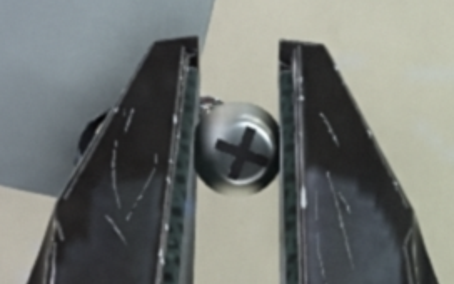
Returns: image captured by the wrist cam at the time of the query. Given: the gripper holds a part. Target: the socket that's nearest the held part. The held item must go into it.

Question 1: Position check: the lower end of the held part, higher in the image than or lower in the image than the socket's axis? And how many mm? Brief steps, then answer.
Leading end at [204, 117], socket at [121, 154]
Gap along the axis ≈ 1.5 mm
Pushed straight in, it lands at [203, 115]
Its miss has a component of 37.8 px up in the image
Scale that way ≈ 10.77 px/mm
Offset = 37.8 / 10.77 = 3.5 mm
Final answer: Higher, 3.5 mm
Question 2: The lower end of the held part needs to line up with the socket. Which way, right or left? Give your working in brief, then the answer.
Leading end at [204, 117], socket at [121, 154]
Gap along the axis ≈ 1.5 mm
Pushed straight in, it lands at [203, 115]
Its miss has a component of 81.9 px right
Scale that way ≈ 10.74 px/mm
Offset = 81.9 / 10.74 = 7.6 mm
Final answer: Left
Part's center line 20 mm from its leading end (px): [234, 146]
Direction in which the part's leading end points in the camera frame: [-0.13, 0.01, 0.99]
